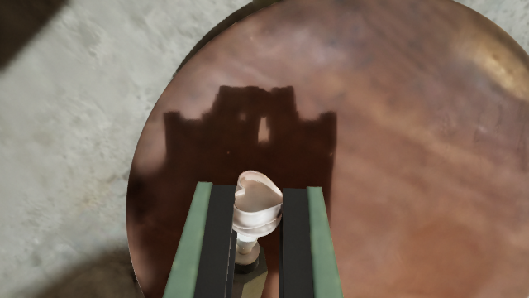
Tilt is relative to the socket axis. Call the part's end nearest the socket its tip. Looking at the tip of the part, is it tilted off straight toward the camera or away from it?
Away
